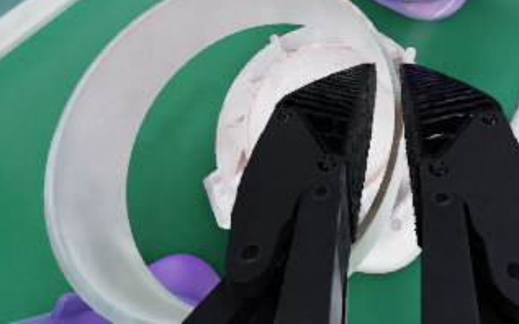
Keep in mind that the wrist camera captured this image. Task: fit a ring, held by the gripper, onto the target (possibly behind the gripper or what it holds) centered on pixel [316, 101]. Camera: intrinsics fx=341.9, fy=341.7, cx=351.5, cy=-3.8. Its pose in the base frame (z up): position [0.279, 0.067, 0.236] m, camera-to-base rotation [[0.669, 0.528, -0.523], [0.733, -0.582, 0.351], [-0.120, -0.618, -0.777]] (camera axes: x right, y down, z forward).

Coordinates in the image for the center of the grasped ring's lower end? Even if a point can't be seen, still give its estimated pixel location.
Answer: (265, 137)
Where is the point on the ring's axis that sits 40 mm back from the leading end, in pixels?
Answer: (238, 110)
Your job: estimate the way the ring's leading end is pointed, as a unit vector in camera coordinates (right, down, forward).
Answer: [0.04, 0.58, 0.81]
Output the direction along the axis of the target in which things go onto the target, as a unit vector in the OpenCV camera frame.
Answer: [0.12, 0.62, 0.78]
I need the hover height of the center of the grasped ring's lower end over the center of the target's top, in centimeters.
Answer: 1.67 cm
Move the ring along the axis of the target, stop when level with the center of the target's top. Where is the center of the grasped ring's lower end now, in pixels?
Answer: (275, 147)
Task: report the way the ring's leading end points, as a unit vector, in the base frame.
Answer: [-0.09, -0.02, -1.00]
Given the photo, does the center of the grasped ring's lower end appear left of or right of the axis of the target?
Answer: left
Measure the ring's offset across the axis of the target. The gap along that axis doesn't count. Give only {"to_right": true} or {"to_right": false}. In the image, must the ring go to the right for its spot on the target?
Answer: {"to_right": true}
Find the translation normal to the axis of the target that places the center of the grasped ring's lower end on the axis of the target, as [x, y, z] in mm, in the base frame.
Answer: [-3.9, 29.8, 0.0]
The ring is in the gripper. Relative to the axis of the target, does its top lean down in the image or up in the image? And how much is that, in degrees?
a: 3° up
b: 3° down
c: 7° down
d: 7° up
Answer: b
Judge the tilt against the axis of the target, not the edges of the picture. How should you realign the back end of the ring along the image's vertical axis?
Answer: Tilt it up
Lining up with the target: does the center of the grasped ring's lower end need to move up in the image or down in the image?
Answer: up
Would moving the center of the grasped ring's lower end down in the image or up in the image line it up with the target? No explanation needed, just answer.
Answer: up
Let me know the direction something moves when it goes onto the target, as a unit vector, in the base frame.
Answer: [0.00, 0.00, -1.00]
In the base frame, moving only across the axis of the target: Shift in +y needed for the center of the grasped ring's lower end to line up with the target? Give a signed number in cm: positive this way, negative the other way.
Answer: 2.98
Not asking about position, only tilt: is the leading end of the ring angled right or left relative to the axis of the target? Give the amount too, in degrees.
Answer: left, 5°
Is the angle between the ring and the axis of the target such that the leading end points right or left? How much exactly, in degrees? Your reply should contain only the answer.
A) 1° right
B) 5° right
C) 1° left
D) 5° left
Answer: D
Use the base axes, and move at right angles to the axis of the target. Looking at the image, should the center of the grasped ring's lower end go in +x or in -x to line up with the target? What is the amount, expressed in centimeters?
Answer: -x, 0.39 cm
